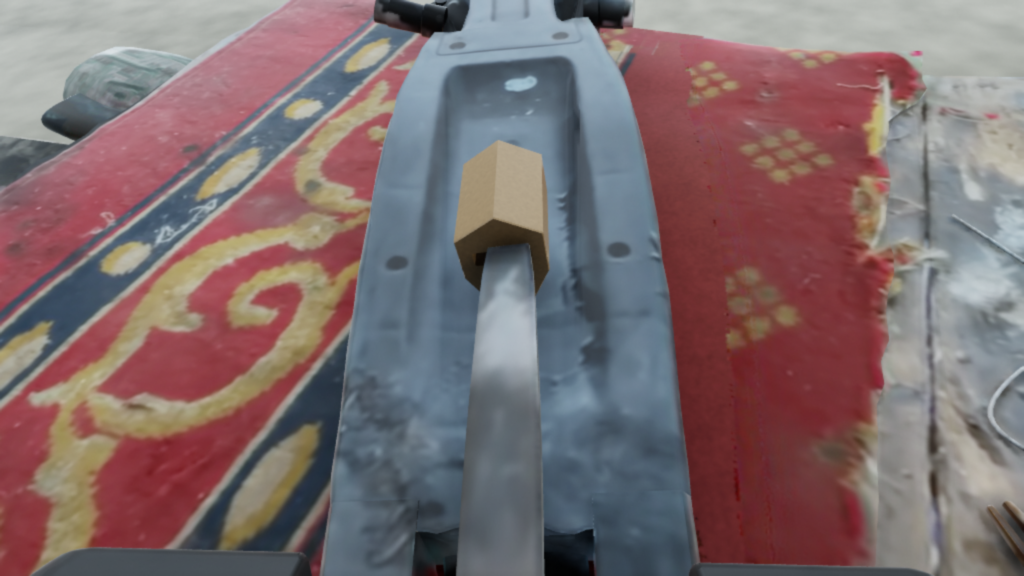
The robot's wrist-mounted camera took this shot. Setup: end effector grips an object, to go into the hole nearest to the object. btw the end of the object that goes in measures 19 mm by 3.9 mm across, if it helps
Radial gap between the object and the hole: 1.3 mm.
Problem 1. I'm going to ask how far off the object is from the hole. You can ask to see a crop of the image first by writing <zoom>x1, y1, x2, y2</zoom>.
<zoom>410, 150, 660, 400</zoom>
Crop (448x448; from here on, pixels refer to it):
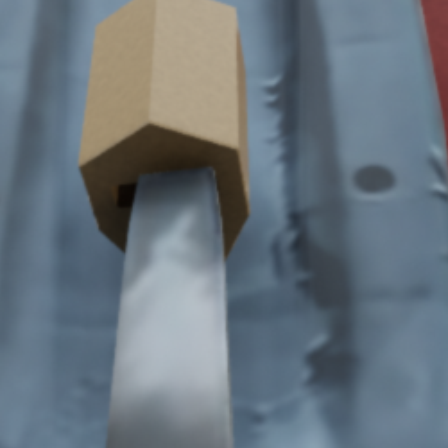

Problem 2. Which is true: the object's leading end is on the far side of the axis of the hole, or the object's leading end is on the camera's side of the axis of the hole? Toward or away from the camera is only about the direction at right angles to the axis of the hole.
Camera's side

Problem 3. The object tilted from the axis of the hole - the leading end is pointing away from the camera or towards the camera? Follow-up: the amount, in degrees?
Towards, 5°

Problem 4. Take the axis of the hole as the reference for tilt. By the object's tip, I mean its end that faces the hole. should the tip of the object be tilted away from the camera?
yes
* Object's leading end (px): (176, 173)
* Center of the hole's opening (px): (165, 191)
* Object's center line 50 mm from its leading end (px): (170, 393)
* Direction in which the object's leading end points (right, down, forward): [0.02, -0.78, 0.62]
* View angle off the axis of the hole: 43°

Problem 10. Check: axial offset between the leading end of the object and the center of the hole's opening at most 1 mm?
Yes
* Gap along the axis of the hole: 0.6 mm
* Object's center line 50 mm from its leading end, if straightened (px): (169, 378)
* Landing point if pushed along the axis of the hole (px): (176, 171)
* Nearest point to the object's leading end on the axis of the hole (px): (165, 193)
